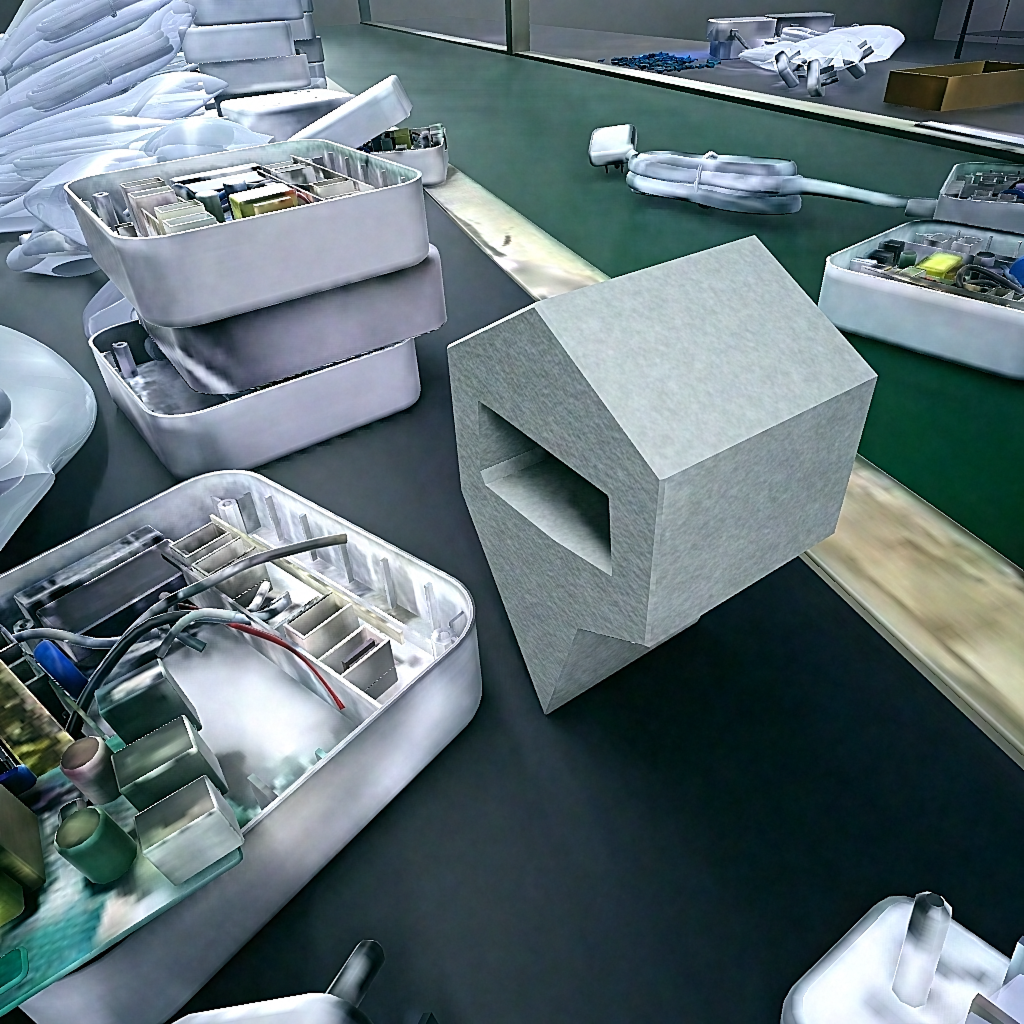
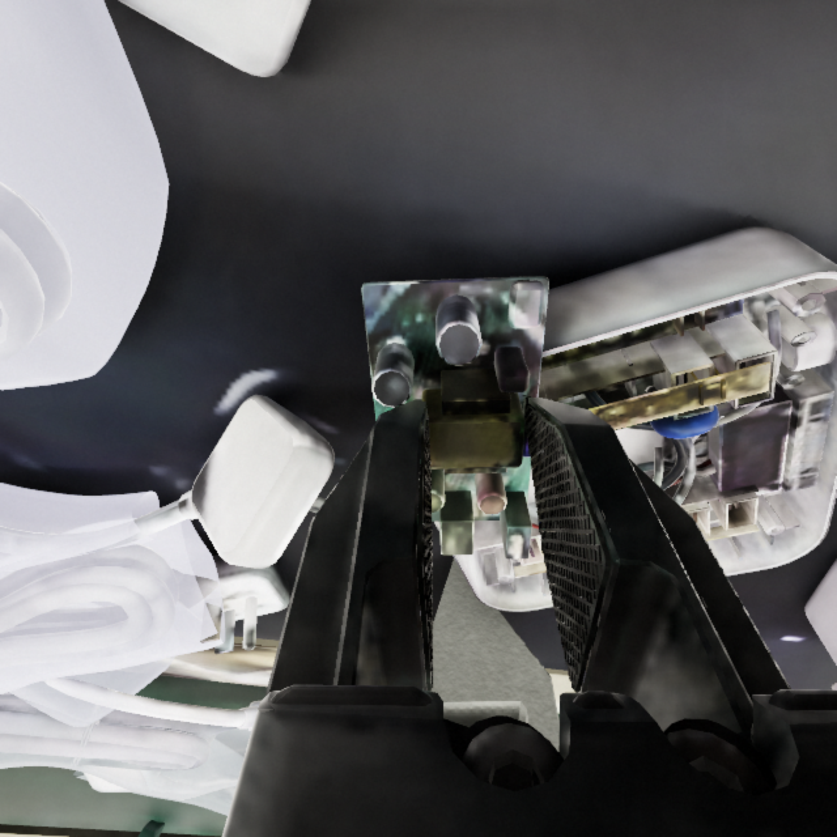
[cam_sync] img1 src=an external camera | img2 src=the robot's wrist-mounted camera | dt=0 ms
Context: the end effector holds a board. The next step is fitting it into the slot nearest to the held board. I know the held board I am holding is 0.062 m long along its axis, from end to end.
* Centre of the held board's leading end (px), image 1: [205, 749]
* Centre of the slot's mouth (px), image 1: [538, 486]
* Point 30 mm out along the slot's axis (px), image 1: [384, 554]
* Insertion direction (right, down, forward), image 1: [0.82, -0.37, 0.44]
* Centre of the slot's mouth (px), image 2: [463, 736]
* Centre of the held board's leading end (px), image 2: [456, 538]
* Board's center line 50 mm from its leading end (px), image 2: [456, 352]
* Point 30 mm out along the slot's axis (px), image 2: [460, 693]
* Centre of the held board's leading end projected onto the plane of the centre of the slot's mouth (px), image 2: [463, 658]
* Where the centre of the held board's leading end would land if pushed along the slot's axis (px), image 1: [537, 579]
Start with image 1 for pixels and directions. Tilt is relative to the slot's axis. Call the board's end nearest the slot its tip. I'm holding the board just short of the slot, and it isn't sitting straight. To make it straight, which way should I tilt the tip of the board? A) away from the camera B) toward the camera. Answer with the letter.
A
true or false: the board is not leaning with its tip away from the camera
true
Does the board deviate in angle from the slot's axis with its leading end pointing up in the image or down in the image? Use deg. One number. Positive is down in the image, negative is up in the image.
-3
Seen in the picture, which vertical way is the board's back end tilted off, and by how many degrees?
Down, 3°
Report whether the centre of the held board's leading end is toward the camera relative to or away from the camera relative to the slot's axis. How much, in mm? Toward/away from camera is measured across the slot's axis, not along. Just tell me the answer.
Away, 17 mm
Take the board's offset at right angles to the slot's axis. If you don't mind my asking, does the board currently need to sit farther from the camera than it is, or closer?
closer
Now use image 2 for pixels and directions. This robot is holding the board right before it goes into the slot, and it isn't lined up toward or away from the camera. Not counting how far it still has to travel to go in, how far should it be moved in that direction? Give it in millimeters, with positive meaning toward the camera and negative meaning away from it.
+22 mm
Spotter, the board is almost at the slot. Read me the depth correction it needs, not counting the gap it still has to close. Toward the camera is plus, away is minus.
+22 mm
